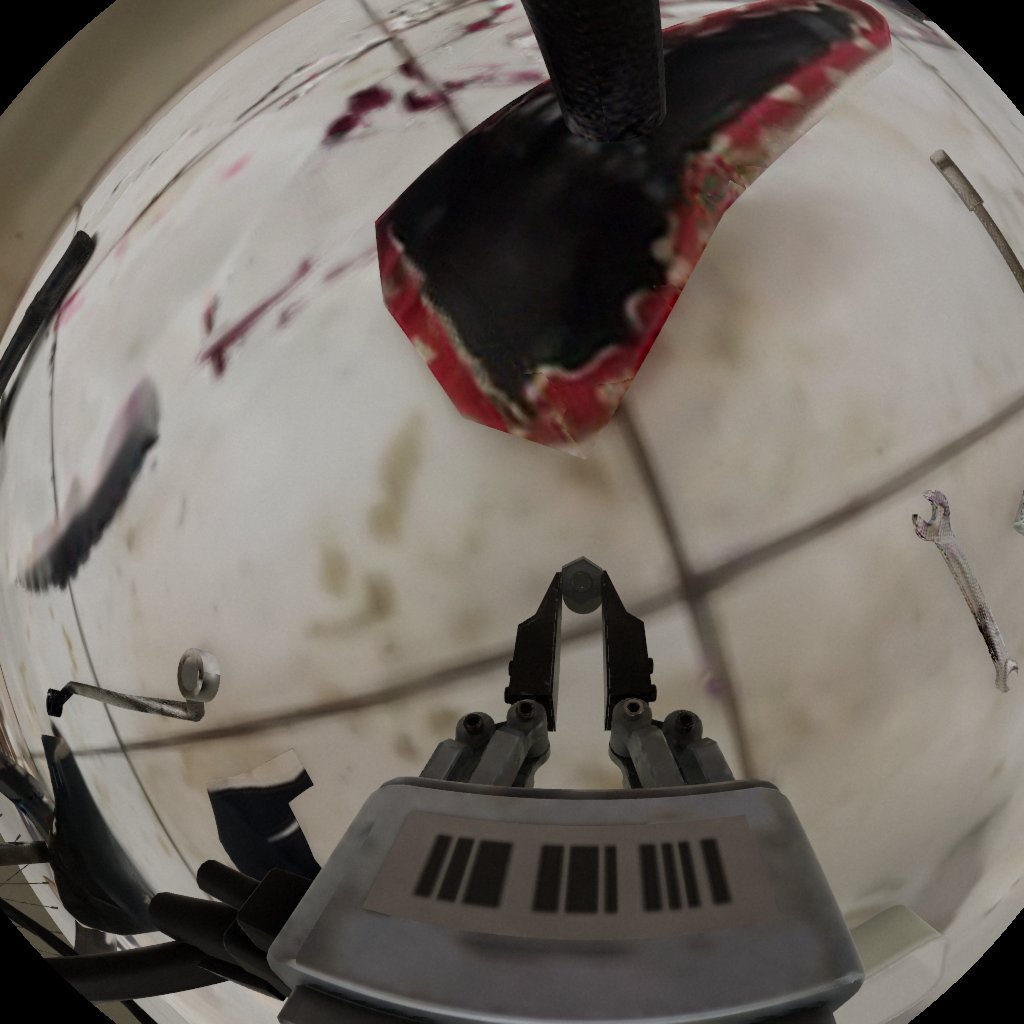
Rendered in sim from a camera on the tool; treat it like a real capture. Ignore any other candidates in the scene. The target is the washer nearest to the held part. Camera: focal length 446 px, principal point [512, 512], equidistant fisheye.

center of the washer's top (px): [583, 594]
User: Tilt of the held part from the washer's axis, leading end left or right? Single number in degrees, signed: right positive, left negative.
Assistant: -2
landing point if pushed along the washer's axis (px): [581, 577]
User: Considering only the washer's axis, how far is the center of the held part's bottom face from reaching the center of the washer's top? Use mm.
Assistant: Can't tell exactly from nearly end-on: probably 0 to 12 mm. A look from the side would help.
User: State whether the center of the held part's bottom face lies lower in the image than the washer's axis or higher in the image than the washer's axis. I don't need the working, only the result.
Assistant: higher
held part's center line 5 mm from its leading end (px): [581, 580]
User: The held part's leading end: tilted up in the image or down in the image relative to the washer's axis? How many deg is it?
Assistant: up, 4°
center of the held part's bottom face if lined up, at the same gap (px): [582, 594]
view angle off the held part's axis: 12°
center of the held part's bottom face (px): [581, 578]
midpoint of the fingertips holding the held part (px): [581, 573]
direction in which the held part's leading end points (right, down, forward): [0.16, -0.06, 0.99]
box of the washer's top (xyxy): [562, 573, 603, 614]
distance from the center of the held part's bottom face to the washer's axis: 6.3 mm
